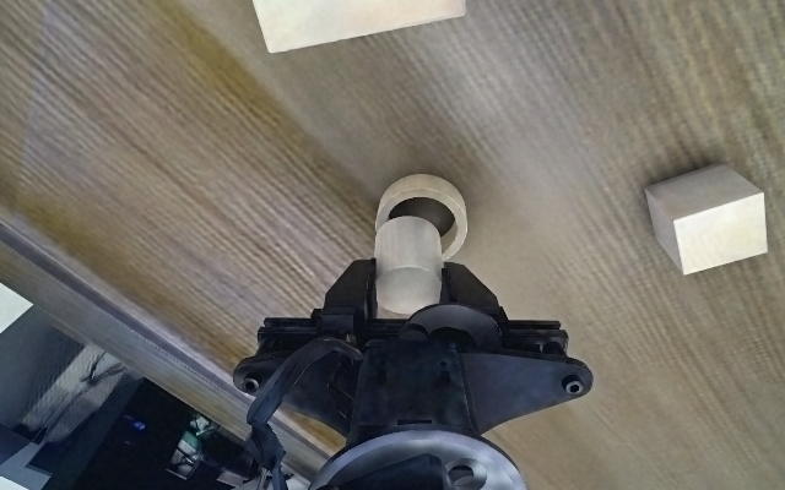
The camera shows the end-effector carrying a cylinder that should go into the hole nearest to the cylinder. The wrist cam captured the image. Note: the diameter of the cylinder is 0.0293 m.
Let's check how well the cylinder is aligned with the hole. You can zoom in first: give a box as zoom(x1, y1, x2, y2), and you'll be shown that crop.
zoom(320, 170, 490, 340)
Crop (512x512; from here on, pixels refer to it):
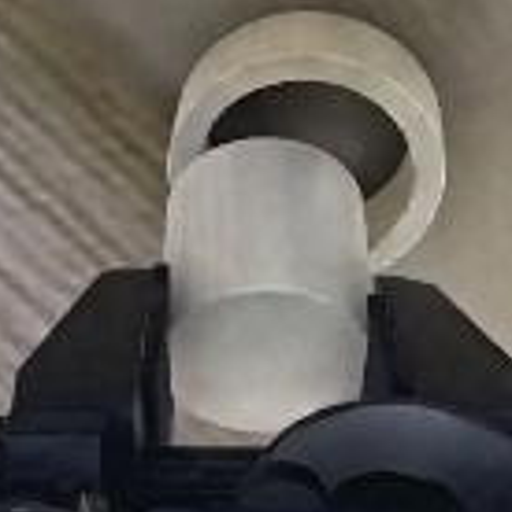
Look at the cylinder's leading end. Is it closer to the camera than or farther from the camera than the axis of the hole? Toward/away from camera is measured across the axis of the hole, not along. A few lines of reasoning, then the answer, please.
Leading end at [265, 212], hole at [304, 177]
Gap along the axis ≈ 4.5 mm
Pushed straight in, it lands at [266, 196]
Its miss has a component of 21.8 px farther from the camera
Scale that way ≈ 5.56 px/mm
Offset = 21.8 / 5.56 = 3.9 mm
Final answer: Farther
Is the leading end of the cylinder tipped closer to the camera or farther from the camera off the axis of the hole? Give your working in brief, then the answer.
If it were straight, the cylinder would be seen about 33° from end-on
It's seen about 42° from end-on
Its back end leans 42 - 33 = 9° farther from the camera, so its leading end points closer to the camera
Final answer: Closer
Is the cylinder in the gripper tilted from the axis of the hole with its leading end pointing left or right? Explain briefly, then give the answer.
Leading end at [265, 212]
30 mm back along its center line: [267, 361]
If it were straight, that would be at [251, 335]
The difference has a component of 18.0 px right
At about 7.57 px/mm, that's 18.0 / 7.57 = 2.4 mm
Its back end leans asin(2.4 / 30) = 5° that way, so its leading end points left
Final answer: Left
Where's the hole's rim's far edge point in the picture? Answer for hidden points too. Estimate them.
[296, 265]
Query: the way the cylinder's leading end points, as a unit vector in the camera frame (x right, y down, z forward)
[0.02, -0.67, 0.74]
